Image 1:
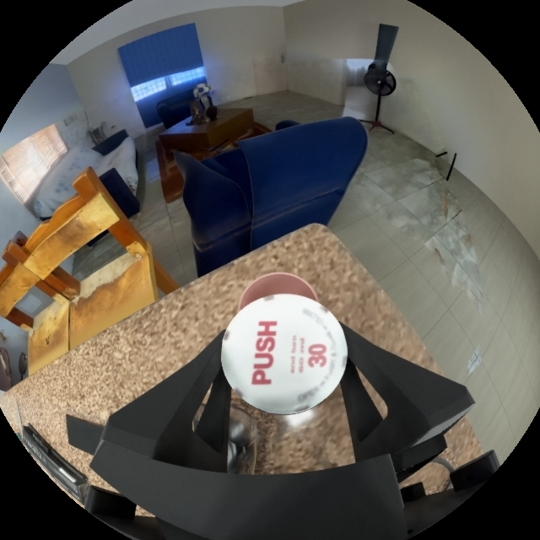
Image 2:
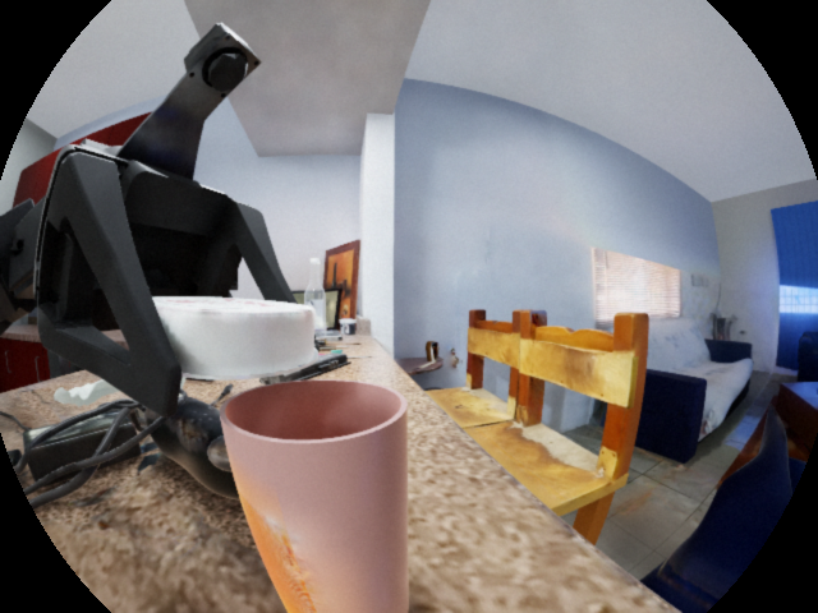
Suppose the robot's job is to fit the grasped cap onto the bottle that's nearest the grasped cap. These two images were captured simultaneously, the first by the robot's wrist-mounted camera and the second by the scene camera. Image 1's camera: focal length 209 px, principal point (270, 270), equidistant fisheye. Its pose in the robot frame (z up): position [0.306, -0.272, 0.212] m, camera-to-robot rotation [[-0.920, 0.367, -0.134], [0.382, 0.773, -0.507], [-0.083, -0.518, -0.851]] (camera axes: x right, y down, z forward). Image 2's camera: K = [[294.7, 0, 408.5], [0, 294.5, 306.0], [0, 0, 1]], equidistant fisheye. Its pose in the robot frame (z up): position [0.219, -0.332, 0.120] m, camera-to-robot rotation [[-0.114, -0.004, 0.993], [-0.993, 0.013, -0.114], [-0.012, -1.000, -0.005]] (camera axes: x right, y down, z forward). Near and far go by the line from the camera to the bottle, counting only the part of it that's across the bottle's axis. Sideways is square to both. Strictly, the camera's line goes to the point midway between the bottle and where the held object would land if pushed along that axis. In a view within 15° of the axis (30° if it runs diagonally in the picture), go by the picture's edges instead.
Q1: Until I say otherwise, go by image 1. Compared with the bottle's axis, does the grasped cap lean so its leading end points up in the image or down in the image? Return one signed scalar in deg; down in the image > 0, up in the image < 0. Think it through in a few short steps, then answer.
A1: Leading end at (284, 356)
10 mm back along its center line: (284, 351)
If it were straight, that would be at (283, 353)
The difference has a component of 2.1 px up in the image
At about 2.15 px/mm, that's 2.1 / 2.15 = 1.0 mm
Its tail end leans asin(1.0 / 10) = 6° that way, so its leading end points down in the image
Final answer: +6

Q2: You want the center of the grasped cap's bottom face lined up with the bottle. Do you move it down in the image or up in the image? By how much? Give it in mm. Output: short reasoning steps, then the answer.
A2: Leading end at (284, 356), bottle at (278, 307)
Gap along the axis ≈ 12.2 mm
Pushed straight on, it lands at (284, 359)
Its miss has a component of 51.5 px down in the image
Scale that way ≈ 1.68 px/mm
Offset = 51.5 / 1.68 = 30.7 mm
Final answer: Up, 30.7 mm

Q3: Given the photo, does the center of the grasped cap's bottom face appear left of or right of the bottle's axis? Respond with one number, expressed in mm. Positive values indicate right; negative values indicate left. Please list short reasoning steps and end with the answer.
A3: Leading end at (284, 356), bottle at (278, 307)
Gap along the axis ≈ 12.2 mm
Pushed straight on, it lands at (284, 359)
Its miss has a component of 5.3 px right
Scale that way ≈ 1.75 px/mm
Offset = 5.3 / 1.75 = 3.0 mm
Final answer: +3.0

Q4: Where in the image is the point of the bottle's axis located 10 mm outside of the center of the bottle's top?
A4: (277, 301)

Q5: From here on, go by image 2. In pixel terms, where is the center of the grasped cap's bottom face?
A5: (226, 350)

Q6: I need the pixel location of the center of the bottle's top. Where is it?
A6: (312, 402)

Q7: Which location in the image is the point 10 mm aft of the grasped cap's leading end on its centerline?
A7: (226, 317)

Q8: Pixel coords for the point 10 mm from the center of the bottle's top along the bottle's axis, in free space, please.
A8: (310, 365)

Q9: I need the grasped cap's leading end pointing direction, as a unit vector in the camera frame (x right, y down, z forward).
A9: [-0.08, 1.00, 0.04]

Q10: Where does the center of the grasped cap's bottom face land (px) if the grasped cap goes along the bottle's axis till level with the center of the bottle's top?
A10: (229, 388)
